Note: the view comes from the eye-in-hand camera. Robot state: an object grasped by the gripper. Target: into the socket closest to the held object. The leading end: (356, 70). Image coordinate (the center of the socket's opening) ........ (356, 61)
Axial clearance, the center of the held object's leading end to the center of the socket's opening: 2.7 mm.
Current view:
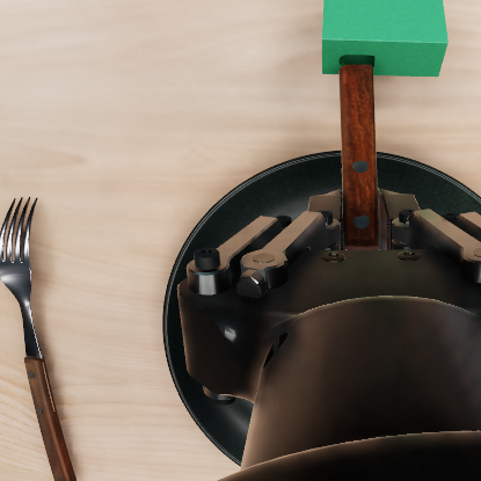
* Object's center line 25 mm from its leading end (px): (357, 108)
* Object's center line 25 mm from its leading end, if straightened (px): (356, 113)
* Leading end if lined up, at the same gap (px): (356, 66)
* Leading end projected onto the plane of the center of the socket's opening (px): (356, 65)
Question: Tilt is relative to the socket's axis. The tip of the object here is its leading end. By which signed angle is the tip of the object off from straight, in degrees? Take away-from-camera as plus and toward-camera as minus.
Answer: +9°
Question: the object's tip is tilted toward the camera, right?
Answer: no
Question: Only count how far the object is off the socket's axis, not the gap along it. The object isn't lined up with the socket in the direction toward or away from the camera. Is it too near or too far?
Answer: Too far
